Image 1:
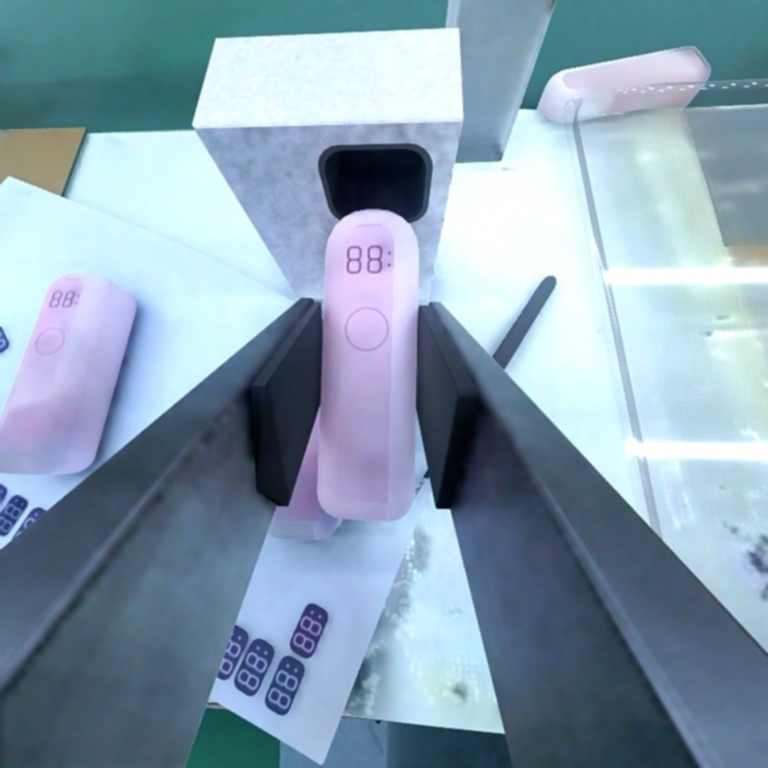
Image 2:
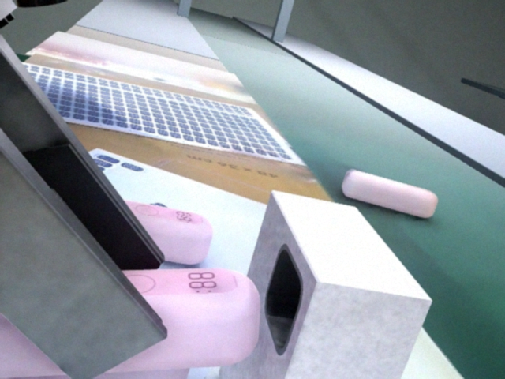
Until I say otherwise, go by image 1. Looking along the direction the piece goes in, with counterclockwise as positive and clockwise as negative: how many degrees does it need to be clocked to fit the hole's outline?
-2°

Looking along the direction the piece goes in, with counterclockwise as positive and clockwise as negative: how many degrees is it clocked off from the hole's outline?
2°

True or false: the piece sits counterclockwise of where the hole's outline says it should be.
True.

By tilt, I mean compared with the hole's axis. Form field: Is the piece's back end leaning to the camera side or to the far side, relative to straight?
The back end leans 12° to the far side.

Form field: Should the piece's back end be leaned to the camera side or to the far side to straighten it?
The back end should be leaned 12° to the camera side.

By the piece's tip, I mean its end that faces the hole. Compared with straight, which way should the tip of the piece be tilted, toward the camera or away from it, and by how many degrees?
Away from the camera, 12°

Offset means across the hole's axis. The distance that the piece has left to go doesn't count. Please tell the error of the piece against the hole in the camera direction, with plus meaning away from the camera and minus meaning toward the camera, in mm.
+7.7 mm

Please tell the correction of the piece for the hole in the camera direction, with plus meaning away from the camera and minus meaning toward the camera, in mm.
-7.7 mm

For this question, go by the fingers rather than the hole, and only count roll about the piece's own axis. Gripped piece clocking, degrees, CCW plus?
+7°
